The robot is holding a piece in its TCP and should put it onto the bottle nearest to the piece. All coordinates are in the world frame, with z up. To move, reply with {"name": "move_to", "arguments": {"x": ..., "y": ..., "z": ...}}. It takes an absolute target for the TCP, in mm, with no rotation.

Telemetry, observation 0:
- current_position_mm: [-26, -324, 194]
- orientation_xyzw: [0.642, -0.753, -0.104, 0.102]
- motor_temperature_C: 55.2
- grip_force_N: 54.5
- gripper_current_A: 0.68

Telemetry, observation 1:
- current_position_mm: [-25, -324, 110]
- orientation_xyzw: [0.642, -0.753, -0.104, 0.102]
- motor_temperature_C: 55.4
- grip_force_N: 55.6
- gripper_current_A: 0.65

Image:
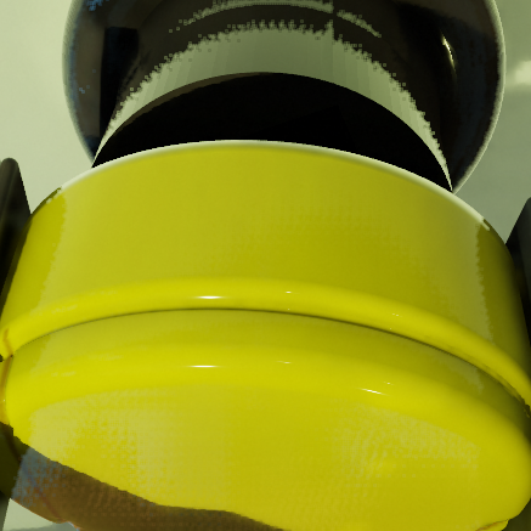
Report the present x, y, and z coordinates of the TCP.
[-25, -324, 110]
